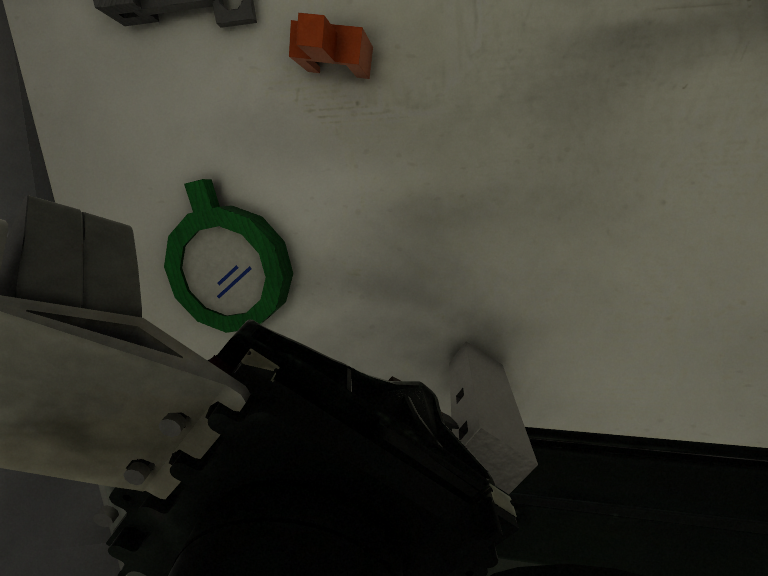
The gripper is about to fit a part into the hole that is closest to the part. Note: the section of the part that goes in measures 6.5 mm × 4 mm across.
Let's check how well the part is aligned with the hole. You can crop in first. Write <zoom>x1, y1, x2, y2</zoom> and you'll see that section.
<zoom>400, 380, 500, 480</zoom>
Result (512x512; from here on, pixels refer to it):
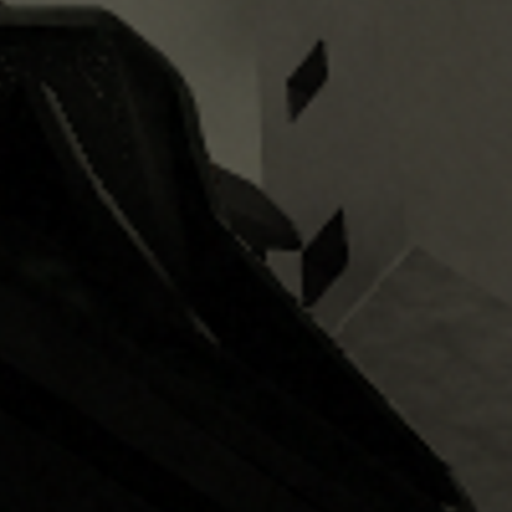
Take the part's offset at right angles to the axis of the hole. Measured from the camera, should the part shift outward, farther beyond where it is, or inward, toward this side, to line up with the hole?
Inward
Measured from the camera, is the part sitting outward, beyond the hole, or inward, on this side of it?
Outward
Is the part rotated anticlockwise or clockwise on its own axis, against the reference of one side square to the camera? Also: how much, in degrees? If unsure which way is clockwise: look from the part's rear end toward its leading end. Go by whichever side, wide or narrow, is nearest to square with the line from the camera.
Hard to tell from this view: somewhere between 64.0 deg clockwise and 22.0 deg clockwise. A closer look or another angle would help.
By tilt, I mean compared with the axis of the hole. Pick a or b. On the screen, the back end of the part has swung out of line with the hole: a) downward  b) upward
a
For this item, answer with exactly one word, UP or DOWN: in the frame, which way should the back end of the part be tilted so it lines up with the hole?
UP
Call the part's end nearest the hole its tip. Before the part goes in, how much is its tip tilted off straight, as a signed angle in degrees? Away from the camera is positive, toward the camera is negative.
+22.4°
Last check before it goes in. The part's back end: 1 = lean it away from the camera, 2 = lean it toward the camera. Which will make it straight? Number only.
1
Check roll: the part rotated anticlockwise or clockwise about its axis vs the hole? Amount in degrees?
Can't tell exactly from this view: somewhere between 20.0 deg clockwise and 22.0 deg anticlockwise. A closer look or another angle would help.
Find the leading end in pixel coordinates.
[295, 237]
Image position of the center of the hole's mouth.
[323, 259]
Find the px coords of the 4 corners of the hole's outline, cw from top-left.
[342, 204], [349, 263], [304, 316], [299, 254]
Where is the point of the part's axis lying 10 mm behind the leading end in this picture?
[235, 207]
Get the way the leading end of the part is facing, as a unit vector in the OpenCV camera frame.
[0.77, 0.49, 0.40]
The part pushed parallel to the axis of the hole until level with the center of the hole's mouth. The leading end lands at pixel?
[317, 251]
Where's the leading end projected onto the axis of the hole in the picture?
[301, 245]
